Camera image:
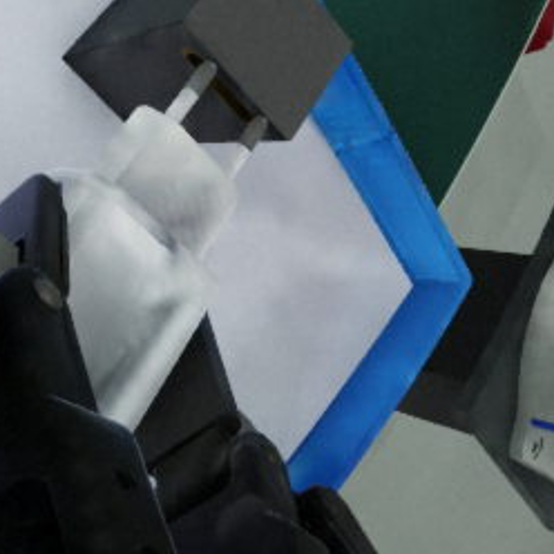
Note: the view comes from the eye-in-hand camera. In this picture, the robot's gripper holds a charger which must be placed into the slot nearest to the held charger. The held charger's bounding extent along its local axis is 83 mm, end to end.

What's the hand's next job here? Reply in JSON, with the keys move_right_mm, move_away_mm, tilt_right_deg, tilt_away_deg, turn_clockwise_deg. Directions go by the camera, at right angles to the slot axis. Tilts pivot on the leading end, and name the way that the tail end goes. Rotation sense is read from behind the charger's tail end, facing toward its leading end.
{"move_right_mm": -3.6, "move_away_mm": 5.7, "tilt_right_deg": -1, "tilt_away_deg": 1, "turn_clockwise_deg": 0}
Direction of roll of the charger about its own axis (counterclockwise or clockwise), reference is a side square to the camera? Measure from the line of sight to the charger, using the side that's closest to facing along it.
Clockwise
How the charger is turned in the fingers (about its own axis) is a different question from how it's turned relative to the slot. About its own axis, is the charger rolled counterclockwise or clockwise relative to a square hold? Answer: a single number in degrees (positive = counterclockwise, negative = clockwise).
3
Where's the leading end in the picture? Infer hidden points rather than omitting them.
(238, 91)
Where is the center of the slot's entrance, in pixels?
(221, 88)
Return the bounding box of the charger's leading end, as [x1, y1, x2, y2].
[203, 56, 273, 123]
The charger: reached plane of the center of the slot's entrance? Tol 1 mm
Yes
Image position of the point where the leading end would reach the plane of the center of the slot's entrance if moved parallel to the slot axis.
(240, 89)
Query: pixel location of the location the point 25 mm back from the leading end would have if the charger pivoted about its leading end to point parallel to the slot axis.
(176, 175)
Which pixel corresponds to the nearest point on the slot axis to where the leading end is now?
(219, 90)
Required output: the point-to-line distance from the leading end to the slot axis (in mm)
7
